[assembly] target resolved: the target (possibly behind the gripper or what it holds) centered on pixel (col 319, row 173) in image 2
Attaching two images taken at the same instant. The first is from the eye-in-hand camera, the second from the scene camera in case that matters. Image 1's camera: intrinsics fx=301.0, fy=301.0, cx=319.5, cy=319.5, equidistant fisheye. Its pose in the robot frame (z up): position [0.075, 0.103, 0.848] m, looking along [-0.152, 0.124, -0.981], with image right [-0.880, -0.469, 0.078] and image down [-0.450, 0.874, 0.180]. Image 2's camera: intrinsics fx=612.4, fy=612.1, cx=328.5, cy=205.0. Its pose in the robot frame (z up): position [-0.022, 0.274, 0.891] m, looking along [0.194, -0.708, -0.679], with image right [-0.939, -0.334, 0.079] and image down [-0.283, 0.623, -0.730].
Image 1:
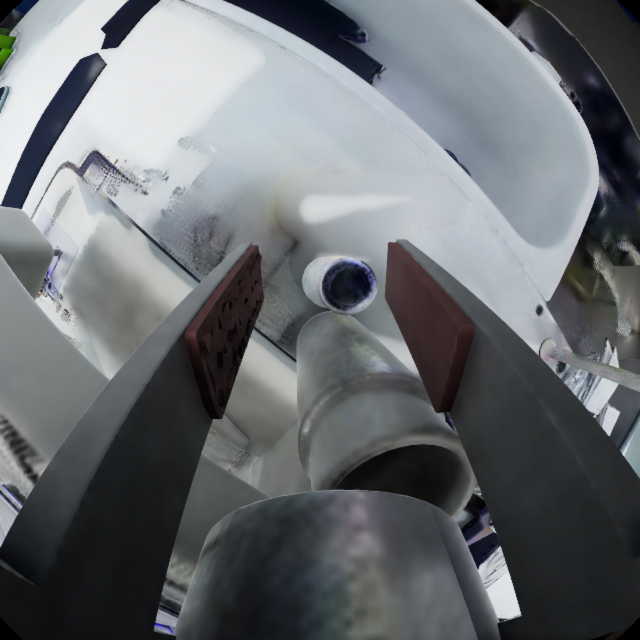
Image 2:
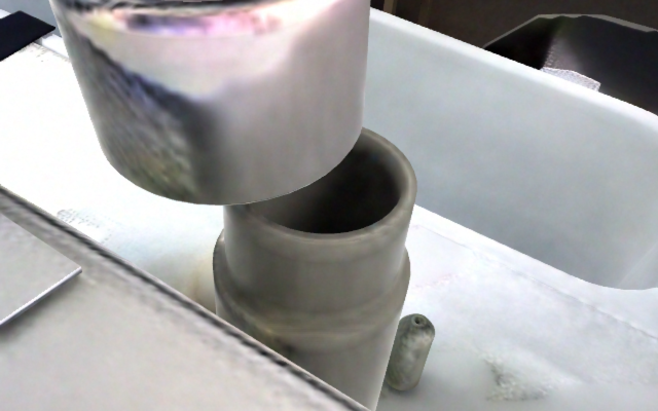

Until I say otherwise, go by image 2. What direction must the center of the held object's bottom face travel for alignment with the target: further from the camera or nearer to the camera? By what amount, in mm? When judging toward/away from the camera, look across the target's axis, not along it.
further, 3 mm

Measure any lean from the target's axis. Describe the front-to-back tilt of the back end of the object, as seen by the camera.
Leaning toward the camera

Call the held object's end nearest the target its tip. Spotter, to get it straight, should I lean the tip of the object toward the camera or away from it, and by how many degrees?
Toward the camera, 3°
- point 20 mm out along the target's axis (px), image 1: (422, 551)
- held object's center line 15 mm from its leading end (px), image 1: (336, 622)
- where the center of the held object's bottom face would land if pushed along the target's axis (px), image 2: (235, 179)
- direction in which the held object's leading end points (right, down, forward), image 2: [-0.01, 0.69, 0.72]

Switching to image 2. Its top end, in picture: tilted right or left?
left

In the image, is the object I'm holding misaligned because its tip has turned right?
Yes
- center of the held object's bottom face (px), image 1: (334, 570)
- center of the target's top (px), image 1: (401, 503)
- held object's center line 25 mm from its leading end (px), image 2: (220, 19)
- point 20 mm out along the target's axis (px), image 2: (325, 113)

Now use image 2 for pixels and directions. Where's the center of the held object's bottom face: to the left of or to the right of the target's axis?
left
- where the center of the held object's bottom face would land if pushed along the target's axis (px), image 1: (326, 514)
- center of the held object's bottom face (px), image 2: (233, 113)

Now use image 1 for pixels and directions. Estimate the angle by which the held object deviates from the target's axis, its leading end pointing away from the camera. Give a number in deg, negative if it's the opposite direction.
-1
